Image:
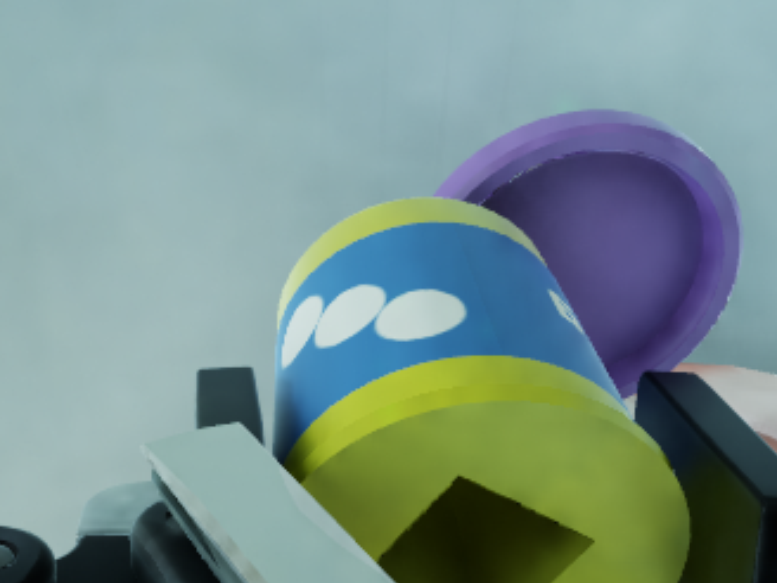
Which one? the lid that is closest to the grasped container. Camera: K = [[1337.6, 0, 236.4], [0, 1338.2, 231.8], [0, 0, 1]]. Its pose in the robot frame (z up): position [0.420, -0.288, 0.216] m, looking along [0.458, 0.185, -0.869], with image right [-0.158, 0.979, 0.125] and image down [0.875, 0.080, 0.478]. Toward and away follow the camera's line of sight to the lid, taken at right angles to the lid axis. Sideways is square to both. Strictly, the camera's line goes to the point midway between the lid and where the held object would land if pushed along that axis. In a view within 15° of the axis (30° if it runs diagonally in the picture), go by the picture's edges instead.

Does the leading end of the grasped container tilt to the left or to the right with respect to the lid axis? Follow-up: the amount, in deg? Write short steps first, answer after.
Leading end at x=412, y=307
30 mm back along its center line: x=447, y=452
If it were straight, that would be at x=471, y=438
The difference has a component of 27.9 px to the left
At about 8.25 px/mm, that's 27.9 / 8.25 = 3.4 mm
Its tail end leans asin(3.4 / 30) = 7° that way, so its leading end points to the right
Answer: right, 7°

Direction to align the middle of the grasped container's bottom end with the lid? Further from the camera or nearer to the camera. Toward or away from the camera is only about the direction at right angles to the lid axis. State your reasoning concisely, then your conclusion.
Leading end at x=412, y=307, lid at x=578, y=283
Gap along the axis ≈ 7.7 mm
Pushed straight in, it lands at x=399, y=279
Its miss has a component of 89.0 px nearer to the camera
Scale that way ≈ 5.57 px/mm
Offset = 89.0 / 5.57 = 16.0 mm
Answer: further

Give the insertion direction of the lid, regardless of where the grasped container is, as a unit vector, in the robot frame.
[0.00, 0.00, -1.00]

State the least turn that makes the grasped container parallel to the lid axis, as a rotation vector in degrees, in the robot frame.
[-5, -4, 0]

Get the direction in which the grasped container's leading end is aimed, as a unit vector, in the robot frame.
[-0.08, 0.08, -0.99]

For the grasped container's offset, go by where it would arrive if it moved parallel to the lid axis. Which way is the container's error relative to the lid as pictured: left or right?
Left

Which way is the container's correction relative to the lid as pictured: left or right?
Right

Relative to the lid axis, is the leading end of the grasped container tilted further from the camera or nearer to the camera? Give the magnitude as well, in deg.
0°
